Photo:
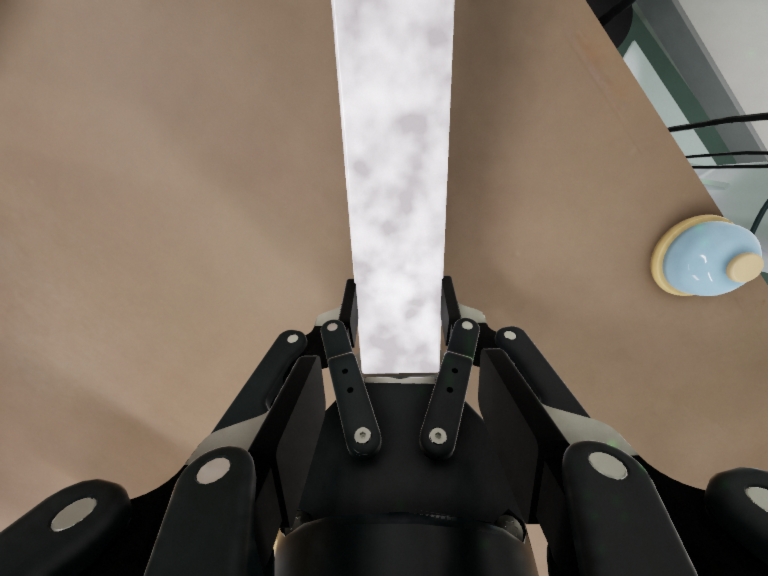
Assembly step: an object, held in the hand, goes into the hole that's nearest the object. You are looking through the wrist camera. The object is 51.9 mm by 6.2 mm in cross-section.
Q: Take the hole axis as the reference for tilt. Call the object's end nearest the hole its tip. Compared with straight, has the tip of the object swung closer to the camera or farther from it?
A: closer

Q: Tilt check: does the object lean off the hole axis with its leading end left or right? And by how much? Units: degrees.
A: 1° left
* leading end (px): (400, 371)
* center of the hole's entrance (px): (400, 380)
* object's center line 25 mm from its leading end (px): (399, 339)
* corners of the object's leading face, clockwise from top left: (362, 369), (438, 367), (439, 373), (361, 374)
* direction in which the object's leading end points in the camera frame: [0.04, 0.92, 0.39]
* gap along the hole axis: 8.5 mm
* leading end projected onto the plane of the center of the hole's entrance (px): (400, 379)
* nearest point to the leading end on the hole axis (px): (400, 371)
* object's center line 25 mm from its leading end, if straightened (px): (399, 343)
